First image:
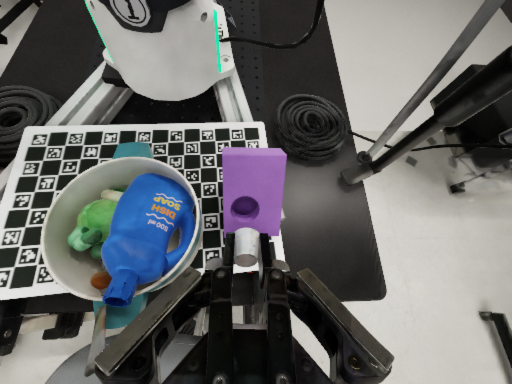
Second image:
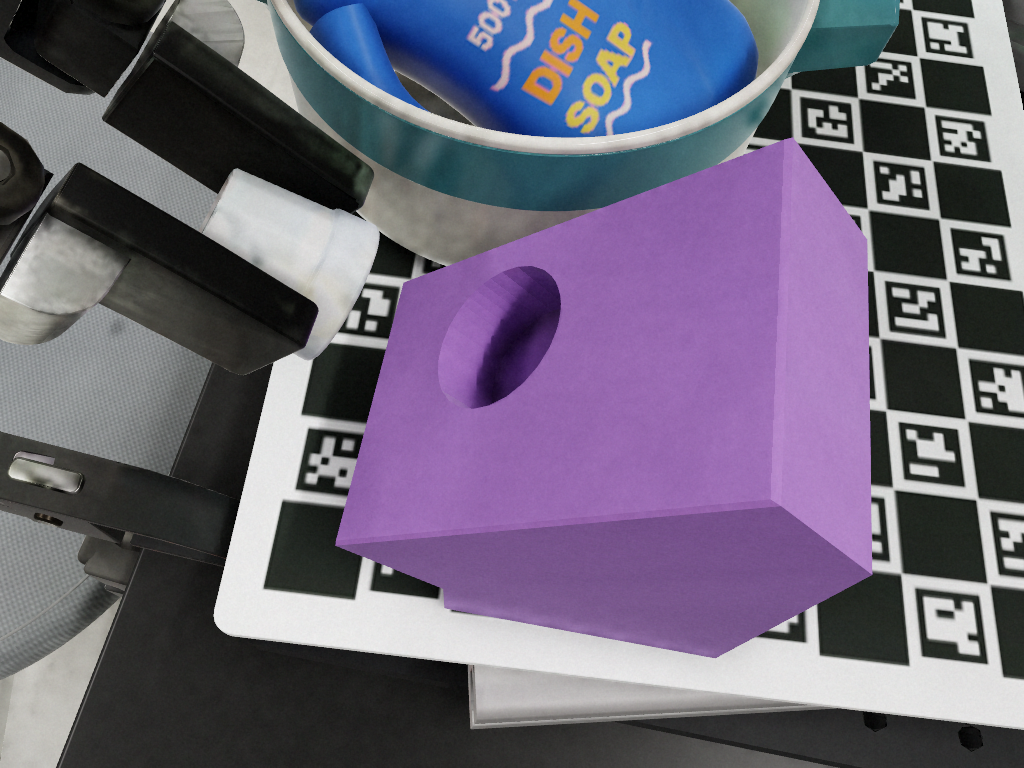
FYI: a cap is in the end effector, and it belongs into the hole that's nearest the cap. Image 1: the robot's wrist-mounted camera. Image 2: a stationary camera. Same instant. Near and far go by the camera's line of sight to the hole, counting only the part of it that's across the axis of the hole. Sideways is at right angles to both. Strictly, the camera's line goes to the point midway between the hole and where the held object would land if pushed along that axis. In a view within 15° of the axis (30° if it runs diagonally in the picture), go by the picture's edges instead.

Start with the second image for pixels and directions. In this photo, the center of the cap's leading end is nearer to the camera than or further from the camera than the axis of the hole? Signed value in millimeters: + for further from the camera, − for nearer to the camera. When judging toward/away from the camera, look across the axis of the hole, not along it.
12.5

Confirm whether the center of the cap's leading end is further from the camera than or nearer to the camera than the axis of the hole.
further

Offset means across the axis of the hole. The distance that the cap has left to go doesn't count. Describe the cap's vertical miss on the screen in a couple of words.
Too far down

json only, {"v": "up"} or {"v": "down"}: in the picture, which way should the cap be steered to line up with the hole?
{"v": "up"}

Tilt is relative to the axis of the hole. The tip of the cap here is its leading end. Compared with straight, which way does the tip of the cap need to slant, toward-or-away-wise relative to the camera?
Away from the camera
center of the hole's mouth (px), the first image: [245, 209]
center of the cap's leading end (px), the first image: [246, 236]
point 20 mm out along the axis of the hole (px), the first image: [246, 220]
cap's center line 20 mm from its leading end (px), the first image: [245, 256]
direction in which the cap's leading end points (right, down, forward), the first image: [-0.02, -0.63, 0.78]
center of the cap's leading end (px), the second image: [343, 294]
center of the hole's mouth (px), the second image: [496, 335]
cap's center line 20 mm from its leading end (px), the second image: [229, 233]
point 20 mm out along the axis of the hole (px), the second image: [411, 275]
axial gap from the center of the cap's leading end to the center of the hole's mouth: 21.4 mm
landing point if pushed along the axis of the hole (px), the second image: [434, 352]
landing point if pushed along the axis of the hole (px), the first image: [244, 223]

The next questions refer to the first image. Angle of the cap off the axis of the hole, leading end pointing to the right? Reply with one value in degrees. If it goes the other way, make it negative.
6

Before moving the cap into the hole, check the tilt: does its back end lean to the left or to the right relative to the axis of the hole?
left
